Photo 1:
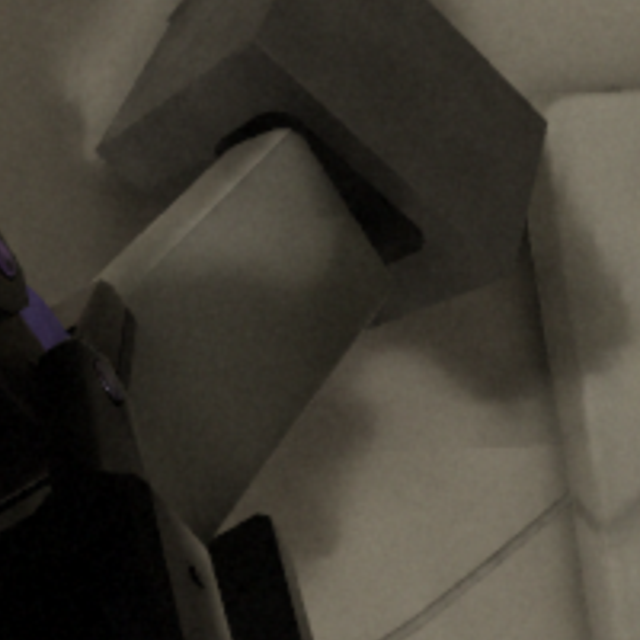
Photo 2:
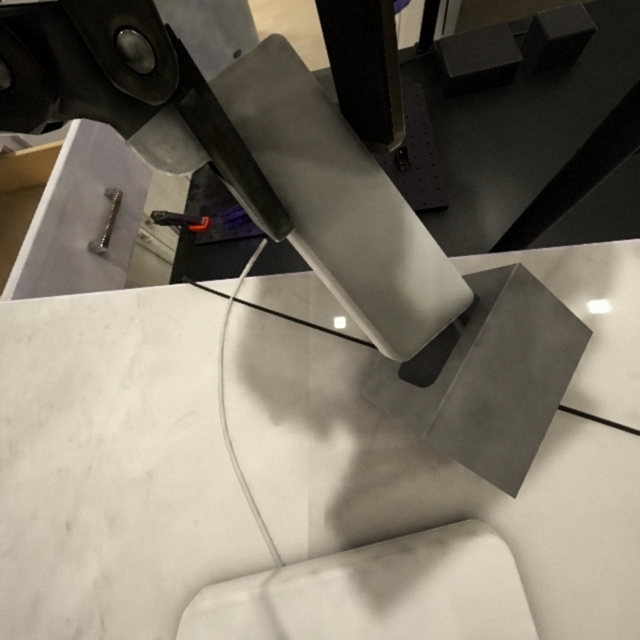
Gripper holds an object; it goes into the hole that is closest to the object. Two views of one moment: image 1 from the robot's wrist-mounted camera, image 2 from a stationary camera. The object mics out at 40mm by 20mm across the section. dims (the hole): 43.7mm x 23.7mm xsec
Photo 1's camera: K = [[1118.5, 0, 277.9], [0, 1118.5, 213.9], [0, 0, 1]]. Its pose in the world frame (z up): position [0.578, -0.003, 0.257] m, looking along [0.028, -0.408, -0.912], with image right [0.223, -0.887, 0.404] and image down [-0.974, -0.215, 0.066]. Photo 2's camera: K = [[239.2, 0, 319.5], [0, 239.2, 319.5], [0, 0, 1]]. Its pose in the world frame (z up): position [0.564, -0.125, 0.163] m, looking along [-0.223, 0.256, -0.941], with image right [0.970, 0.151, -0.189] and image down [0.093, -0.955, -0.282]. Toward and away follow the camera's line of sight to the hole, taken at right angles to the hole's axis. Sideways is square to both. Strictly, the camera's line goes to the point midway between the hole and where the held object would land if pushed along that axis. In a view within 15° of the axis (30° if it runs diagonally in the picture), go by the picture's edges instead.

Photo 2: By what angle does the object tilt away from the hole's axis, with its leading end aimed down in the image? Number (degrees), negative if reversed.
13
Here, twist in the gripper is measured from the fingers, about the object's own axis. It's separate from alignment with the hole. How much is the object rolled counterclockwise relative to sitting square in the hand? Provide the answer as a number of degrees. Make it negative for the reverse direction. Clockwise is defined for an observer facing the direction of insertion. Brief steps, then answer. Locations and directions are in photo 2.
Across its leading end, its midline runs from [396, 361] to [463, 301]
Square in the fingers, that would run from [395, 361] to [464, 301]
So it's rolled about 2° counterclockwise
Answer: 2
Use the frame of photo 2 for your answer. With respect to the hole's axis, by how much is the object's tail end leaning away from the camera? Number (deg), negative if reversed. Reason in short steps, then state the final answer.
If it were straight, the object would be seen about 58° from end-on
It's seen about 66° from end-on
Its tail end leans 66 - 58 = 8° farther from the camera, so its leading end points closer to the camera
Answer: 8
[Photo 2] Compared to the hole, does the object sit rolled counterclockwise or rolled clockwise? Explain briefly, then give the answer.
Across its leading end, its midline runs from [396, 361] to [463, 301]
Matched to the hole, that would run from [398, 362] to [459, 302]
So it's rolled about 7° clockwise
Answer: Clockwise
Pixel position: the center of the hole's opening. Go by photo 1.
[319, 196]
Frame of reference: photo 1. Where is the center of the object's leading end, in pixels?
[318, 212]
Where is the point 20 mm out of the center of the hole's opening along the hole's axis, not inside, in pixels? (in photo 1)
[289, 273]
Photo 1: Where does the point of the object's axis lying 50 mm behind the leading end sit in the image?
[172, 379]
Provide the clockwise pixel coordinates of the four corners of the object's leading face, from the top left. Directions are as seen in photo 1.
[238, 144], [299, 120], [399, 280], [335, 294]
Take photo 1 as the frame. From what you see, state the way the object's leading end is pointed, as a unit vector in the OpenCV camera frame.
[0.50, -0.55, 0.67]
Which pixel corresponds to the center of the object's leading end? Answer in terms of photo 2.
[430, 331]
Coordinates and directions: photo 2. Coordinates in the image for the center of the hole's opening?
[435, 338]
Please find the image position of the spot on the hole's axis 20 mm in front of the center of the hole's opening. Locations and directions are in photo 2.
[400, 310]
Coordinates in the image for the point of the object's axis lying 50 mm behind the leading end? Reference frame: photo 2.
[352, 232]
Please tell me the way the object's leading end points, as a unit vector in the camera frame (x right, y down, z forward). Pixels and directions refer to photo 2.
[0.64, 0.76, 0.11]
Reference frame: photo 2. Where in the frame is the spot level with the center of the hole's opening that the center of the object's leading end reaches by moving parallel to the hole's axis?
[439, 338]
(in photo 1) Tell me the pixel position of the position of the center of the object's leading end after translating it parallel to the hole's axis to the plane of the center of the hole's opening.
[326, 193]
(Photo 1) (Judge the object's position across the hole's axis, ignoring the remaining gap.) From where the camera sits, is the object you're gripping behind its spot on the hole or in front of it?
In front
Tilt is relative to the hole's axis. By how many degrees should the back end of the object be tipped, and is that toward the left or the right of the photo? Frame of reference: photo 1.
14°, toward the right.
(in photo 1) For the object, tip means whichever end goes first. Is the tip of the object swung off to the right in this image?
Yes.
